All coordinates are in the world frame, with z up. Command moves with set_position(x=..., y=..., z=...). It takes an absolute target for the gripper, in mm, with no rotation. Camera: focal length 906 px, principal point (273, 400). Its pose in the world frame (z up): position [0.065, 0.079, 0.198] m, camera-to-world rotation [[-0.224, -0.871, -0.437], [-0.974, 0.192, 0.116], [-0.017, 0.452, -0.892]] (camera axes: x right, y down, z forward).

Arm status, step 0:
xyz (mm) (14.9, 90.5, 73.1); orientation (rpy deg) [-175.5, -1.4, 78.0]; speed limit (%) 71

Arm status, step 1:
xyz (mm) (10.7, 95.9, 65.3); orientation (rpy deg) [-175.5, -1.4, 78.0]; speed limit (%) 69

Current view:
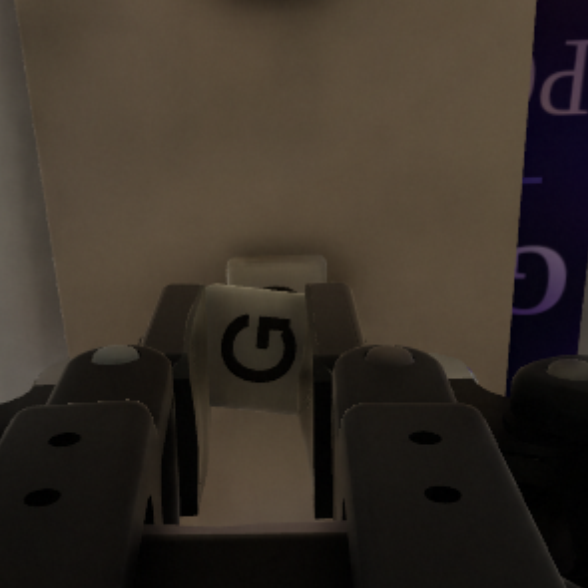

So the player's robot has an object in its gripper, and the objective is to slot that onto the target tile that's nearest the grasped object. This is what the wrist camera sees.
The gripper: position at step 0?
(14.9, 90.5, 73.1)

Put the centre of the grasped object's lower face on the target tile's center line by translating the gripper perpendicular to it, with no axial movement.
set_position(x=5.5, y=94.4, z=65.3)

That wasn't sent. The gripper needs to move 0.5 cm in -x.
set_position(x=5.7, y=95.9, z=65.3)
